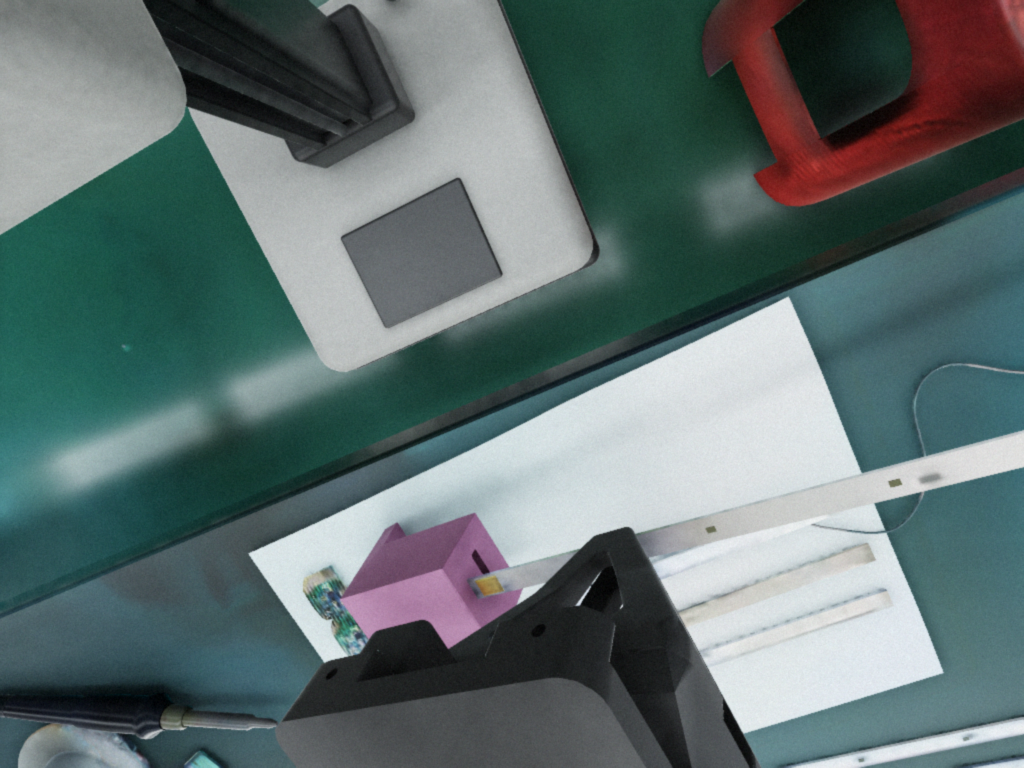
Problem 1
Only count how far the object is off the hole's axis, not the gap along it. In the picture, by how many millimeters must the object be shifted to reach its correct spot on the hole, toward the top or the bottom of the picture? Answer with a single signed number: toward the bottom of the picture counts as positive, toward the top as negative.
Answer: -8.1 mm
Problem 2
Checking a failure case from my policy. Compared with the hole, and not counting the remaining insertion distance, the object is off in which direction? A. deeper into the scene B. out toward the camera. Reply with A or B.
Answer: B
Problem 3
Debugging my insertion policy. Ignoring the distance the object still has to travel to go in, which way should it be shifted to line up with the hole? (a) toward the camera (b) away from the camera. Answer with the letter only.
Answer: b
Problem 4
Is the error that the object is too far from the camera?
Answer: No
